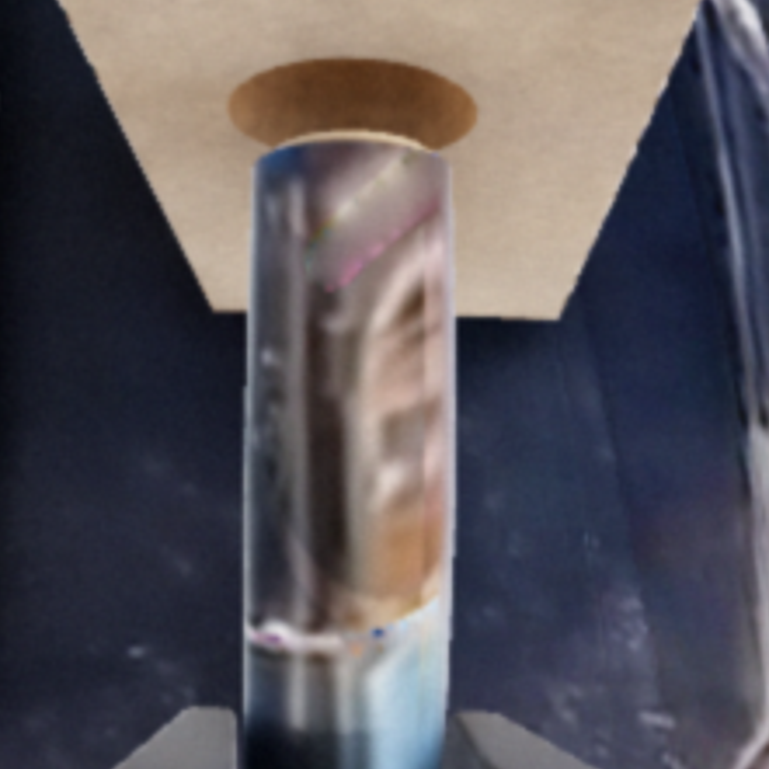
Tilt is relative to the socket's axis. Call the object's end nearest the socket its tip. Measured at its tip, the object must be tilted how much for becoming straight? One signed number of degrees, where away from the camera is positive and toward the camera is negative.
+6°
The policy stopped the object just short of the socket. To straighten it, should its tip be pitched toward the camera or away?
Its tip should be pitched away from the camera.
